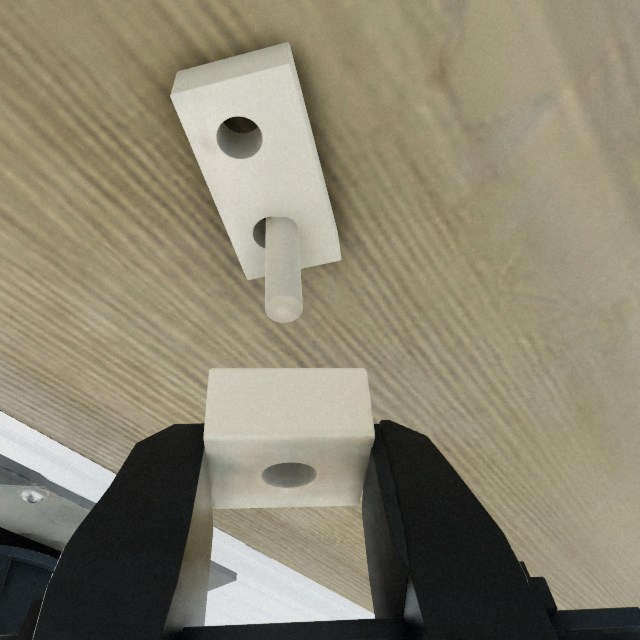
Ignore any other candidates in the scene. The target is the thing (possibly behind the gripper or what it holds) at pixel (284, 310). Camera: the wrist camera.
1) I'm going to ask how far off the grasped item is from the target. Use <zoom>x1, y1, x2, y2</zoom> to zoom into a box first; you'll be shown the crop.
<zoom>120, 230, 400, 510</zoom>
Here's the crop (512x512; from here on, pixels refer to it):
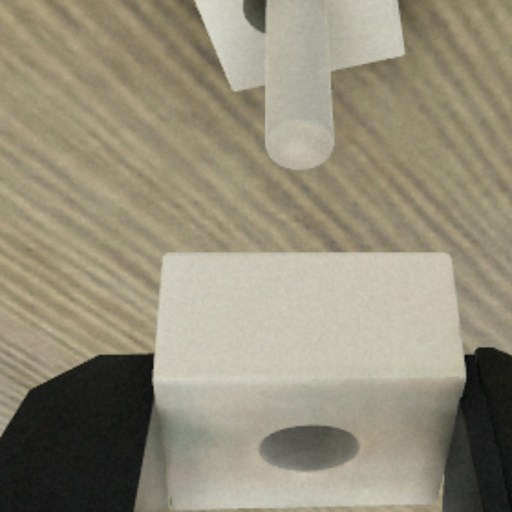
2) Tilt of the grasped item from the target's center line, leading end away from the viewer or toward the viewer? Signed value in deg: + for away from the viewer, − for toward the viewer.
-6
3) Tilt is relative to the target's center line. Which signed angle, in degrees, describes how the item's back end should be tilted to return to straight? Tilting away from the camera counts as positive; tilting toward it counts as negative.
-6°
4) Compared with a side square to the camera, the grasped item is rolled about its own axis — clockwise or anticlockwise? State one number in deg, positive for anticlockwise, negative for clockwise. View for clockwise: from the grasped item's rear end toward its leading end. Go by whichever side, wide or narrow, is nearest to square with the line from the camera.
-2
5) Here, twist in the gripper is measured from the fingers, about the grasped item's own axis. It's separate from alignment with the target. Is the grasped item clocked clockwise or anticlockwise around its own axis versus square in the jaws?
clockwise
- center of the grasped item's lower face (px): x=305, y=325
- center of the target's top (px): x=300, y=148
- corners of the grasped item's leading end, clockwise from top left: x=159, y=249, x=455, y=247, x=425, y=388, x=178, y=392
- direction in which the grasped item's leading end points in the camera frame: [-0.05, -0.76, 0.65]
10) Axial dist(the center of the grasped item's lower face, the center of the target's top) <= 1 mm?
no
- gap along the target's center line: 30.4 mm
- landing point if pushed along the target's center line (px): x=300, y=143
